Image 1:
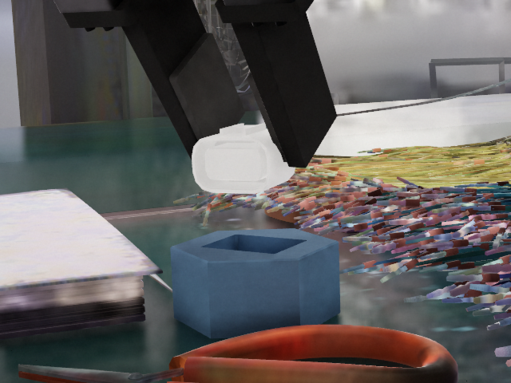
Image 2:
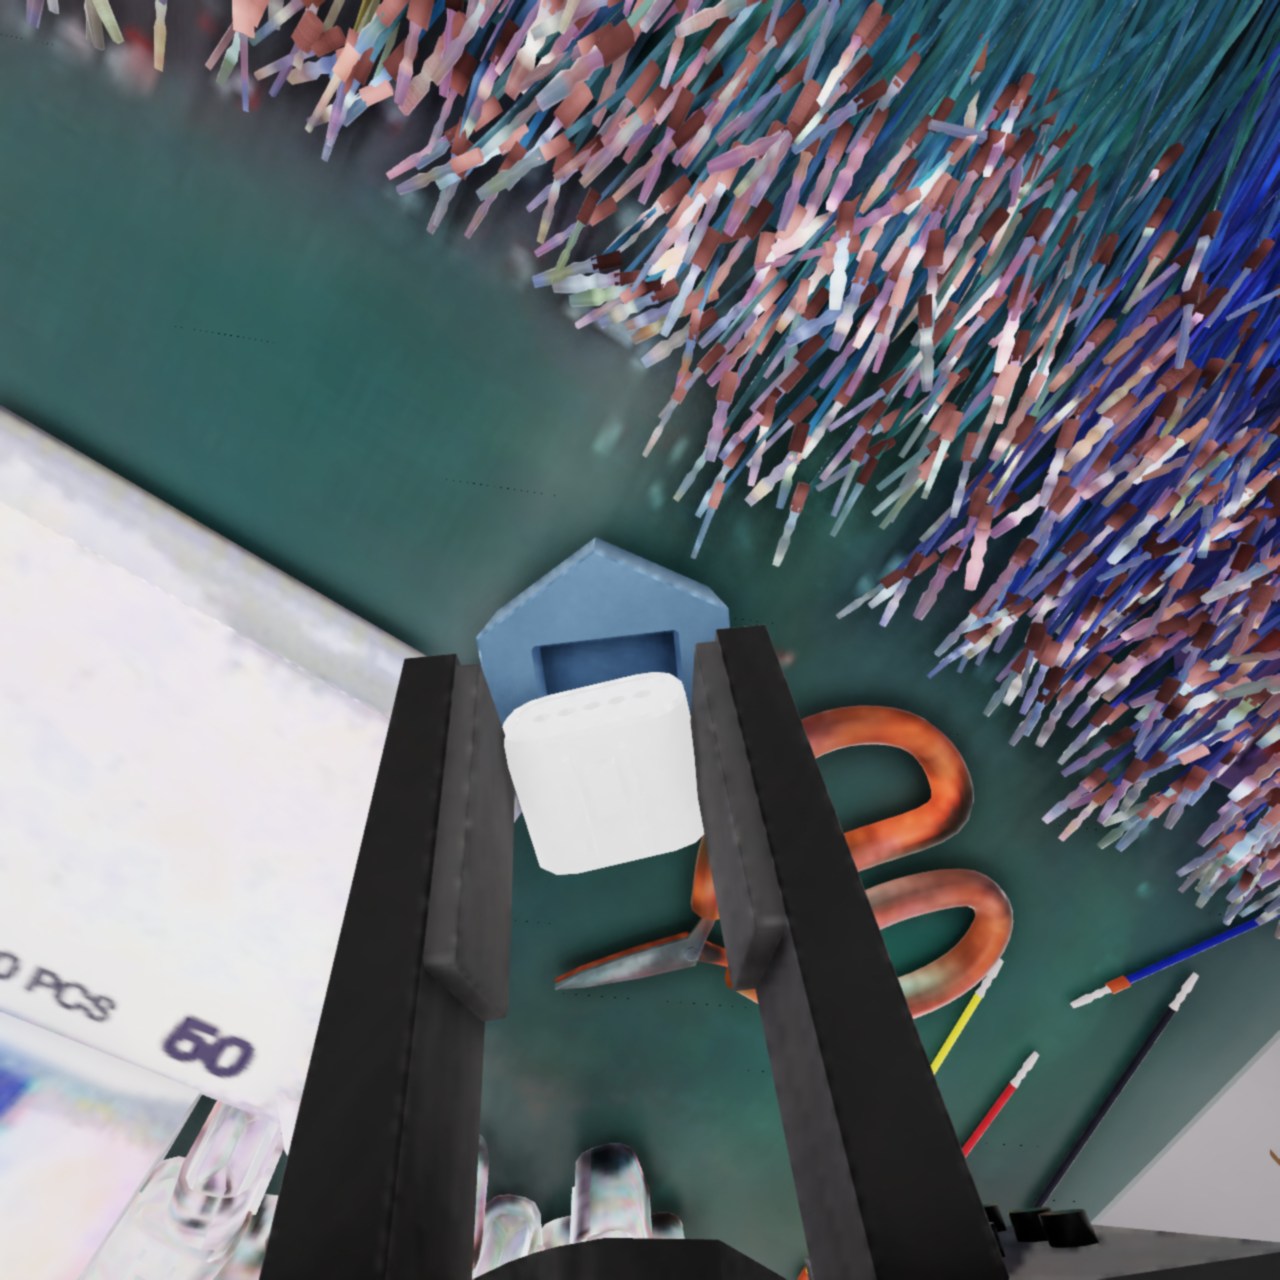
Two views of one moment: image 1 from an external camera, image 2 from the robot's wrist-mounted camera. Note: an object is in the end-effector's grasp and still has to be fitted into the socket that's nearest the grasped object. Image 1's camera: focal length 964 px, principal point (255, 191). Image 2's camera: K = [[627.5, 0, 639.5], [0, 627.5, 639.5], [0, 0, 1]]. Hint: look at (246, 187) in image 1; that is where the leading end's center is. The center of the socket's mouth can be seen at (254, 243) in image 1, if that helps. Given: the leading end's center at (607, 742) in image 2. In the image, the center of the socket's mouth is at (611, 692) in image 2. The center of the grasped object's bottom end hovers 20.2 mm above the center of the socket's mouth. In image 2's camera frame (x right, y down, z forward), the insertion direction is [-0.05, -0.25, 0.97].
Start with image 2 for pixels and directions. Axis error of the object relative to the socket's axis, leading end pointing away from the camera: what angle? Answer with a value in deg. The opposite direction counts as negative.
-1

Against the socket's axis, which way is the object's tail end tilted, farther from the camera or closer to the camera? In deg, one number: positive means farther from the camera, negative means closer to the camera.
1

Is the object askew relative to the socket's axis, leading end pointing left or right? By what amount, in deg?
0 degrees

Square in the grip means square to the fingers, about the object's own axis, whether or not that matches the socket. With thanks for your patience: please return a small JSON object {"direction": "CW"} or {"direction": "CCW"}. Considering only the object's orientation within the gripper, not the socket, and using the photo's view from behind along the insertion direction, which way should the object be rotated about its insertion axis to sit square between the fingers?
{"direction": "CW"}

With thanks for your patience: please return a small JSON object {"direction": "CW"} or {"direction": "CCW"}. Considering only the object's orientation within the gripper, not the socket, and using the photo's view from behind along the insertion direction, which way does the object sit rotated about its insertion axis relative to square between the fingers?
{"direction": "CCW"}

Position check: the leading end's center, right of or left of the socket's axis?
Left

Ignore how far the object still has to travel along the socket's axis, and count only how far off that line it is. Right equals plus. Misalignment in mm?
-1 mm

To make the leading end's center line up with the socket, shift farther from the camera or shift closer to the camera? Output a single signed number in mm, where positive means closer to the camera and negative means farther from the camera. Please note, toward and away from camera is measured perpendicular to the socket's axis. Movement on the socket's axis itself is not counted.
2

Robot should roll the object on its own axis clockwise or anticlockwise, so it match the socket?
clockwise

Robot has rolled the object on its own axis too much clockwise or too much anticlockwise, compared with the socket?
anticlockwise
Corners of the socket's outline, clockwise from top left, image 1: (200, 246), (235, 234), (307, 240), (274, 253)
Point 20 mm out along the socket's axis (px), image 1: (252, 187)
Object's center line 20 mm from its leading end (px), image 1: (243, 130)
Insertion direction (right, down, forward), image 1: [0.04, 0.99, 0.16]
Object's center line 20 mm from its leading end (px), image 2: (608, 801)
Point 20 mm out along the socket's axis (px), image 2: (612, 730)
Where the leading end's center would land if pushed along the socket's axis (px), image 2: (607, 702)
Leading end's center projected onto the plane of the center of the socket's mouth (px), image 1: (248, 244)

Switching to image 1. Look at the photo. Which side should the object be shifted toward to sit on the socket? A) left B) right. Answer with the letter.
B
